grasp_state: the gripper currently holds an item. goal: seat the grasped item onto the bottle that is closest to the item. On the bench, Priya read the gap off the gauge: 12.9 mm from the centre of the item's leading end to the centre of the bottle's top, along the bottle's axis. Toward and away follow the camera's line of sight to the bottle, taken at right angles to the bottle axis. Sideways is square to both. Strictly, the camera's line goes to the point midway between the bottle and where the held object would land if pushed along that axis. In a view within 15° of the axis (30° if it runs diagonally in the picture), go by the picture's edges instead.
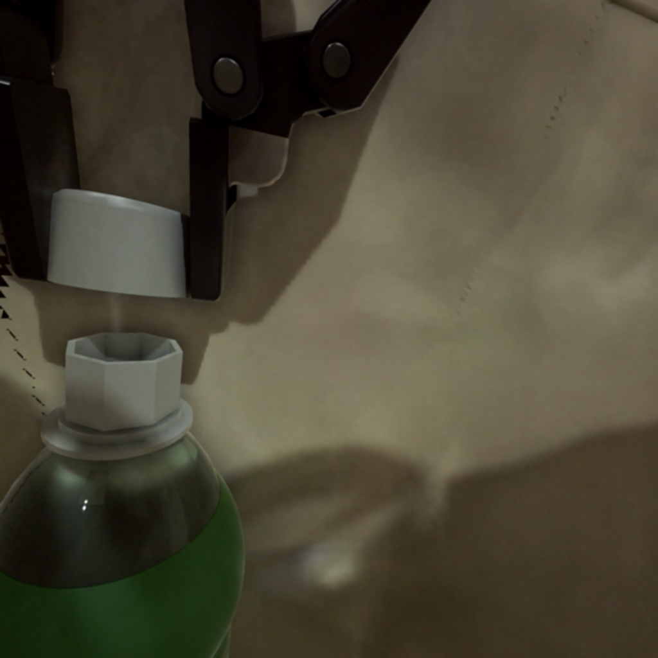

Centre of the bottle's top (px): [127, 346]
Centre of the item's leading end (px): [127, 288]
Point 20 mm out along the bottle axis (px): [132, 262]
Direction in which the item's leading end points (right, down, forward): [-0.15, 0.98, 0.12]
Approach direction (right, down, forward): [-0.18, 0.96, 0.22]
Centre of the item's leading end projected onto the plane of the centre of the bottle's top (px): [124, 338]
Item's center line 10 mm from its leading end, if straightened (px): [129, 246]
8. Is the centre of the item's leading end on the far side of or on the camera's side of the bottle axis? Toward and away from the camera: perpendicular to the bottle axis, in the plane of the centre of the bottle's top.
Far side
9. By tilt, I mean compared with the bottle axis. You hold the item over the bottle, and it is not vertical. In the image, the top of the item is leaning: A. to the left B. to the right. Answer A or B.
B
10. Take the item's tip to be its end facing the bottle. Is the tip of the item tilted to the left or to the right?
The tip is tilted to the left.
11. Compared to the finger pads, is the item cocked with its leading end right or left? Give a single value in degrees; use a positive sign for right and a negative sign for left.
-1
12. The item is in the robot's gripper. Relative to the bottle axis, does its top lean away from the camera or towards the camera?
Away
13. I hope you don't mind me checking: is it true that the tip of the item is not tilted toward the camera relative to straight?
No
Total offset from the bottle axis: 0.57 cm
